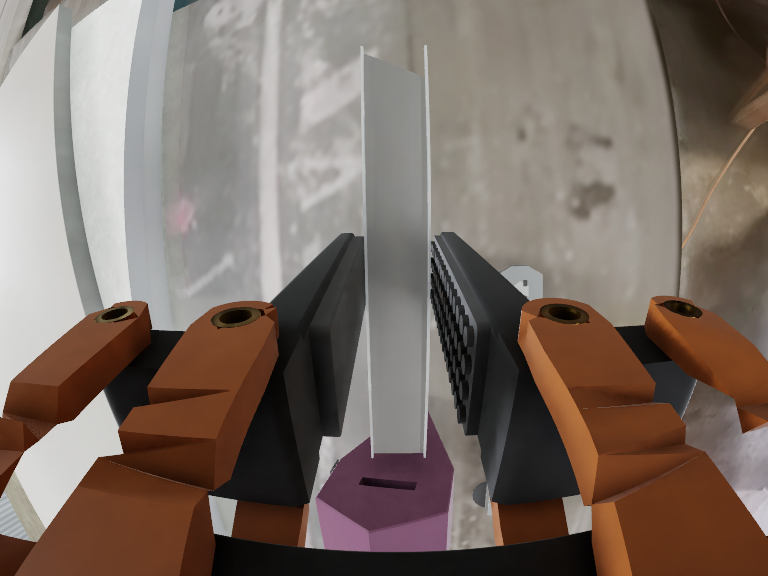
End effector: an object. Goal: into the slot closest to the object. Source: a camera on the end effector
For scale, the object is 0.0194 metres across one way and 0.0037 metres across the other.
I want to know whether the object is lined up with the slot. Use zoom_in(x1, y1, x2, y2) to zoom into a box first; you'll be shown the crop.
zoom_in(230, 260, 510, 540)
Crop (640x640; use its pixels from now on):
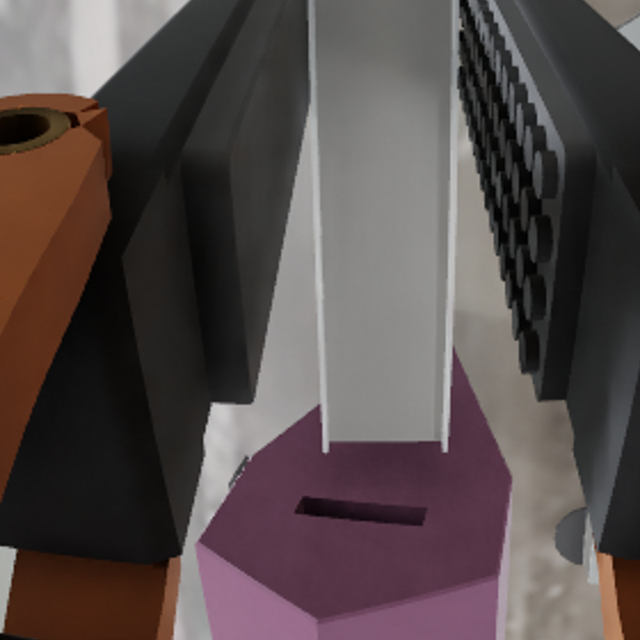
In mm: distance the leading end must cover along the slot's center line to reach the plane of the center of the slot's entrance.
10.1 mm
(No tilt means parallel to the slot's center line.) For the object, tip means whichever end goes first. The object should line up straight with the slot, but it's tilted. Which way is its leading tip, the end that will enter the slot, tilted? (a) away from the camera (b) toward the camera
a
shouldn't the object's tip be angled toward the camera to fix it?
yes
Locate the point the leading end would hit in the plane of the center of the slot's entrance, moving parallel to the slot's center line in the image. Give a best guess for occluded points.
[387, 496]
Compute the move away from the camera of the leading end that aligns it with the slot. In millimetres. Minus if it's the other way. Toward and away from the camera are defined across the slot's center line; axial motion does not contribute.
-4.0
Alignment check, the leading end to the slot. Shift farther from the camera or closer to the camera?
Closer
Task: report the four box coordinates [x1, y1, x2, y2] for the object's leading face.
[323, 437, 447, 452]
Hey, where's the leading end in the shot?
[385, 445]
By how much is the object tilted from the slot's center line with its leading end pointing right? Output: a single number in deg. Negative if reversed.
-2
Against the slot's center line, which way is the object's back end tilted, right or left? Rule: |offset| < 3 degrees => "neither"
neither
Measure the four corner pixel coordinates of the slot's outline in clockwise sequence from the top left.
[302, 496], [427, 507], [422, 526], [293, 513]
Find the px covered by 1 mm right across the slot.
6.3
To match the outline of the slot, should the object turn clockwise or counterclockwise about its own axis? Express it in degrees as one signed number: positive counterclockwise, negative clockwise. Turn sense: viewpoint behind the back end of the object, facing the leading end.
-12
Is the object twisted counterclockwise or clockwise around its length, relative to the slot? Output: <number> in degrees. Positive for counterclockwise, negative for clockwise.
12
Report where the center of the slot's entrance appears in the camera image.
[360, 511]
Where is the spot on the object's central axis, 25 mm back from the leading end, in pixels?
[385, 311]
